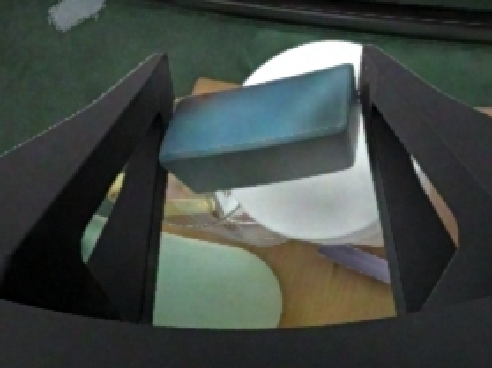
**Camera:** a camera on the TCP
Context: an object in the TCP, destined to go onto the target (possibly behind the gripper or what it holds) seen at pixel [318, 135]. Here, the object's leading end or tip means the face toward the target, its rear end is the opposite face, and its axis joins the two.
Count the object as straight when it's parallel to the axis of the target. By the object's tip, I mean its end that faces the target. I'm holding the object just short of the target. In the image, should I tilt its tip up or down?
Up
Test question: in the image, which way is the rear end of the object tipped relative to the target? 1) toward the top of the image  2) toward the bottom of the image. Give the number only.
1
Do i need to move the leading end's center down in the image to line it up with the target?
no
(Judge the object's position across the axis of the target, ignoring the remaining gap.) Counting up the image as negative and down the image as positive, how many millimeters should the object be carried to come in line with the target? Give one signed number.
-14.0 mm
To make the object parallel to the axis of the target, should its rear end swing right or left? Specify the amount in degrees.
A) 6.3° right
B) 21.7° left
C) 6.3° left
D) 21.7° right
C
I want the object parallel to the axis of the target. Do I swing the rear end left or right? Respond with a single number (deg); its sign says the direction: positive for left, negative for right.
6.3
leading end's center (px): (278, 154)
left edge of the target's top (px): (218, 144)
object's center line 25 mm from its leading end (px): (255, 114)
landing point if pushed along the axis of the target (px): (310, 176)
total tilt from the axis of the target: 9.5°
